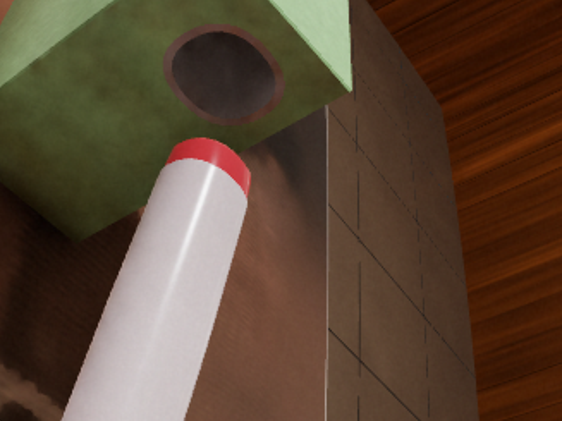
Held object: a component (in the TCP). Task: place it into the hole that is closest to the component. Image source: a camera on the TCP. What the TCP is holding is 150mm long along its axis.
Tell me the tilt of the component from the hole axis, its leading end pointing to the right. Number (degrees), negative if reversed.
7
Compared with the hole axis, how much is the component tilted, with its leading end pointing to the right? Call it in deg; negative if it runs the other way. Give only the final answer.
7
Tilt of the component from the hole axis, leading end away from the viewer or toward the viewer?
Toward
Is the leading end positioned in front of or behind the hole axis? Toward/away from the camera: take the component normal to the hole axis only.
Behind
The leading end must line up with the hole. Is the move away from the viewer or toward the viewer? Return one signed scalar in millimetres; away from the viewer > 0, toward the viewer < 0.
-4.7
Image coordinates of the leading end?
[212, 164]
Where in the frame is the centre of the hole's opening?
[223, 76]
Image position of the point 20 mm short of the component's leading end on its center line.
[178, 262]
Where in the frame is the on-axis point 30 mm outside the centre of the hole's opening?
[204, 191]
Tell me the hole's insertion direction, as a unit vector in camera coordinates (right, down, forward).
[0.15, -0.69, 0.71]
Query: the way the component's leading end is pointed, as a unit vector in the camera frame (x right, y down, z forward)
[0.29, -0.77, 0.57]
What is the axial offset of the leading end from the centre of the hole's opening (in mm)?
18.4 mm
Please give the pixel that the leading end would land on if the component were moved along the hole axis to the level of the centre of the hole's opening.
[223, 97]
